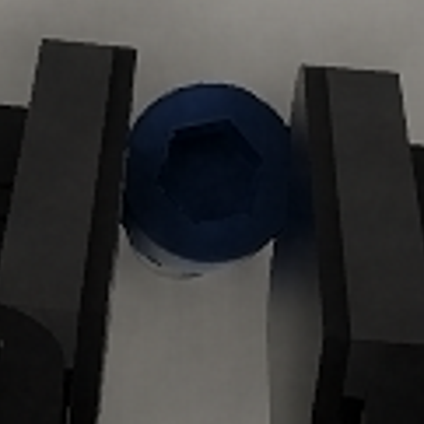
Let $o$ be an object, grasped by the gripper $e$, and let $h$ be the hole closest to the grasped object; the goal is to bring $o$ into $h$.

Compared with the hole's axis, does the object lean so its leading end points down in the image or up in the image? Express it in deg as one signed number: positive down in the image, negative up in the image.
16
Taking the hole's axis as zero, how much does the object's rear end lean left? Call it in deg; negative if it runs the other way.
-4
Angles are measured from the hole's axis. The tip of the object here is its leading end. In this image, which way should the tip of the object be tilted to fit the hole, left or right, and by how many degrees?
Right, 4 degrees
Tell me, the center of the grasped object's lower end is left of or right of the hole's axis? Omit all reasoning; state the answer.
Left
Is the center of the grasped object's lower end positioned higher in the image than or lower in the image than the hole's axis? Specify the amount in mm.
Higher, 2.6 mm
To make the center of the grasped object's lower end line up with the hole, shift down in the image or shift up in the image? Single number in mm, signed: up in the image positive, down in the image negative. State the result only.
-2.6
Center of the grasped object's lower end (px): (173, 217)
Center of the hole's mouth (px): (180, 226)
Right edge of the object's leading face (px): (224, 218)
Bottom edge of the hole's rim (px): (179, 278)
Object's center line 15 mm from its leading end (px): (191, 198)
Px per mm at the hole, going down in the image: 11.7
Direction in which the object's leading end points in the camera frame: [-0.05, 0.11, 0.99]
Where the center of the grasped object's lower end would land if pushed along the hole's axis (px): (172, 196)
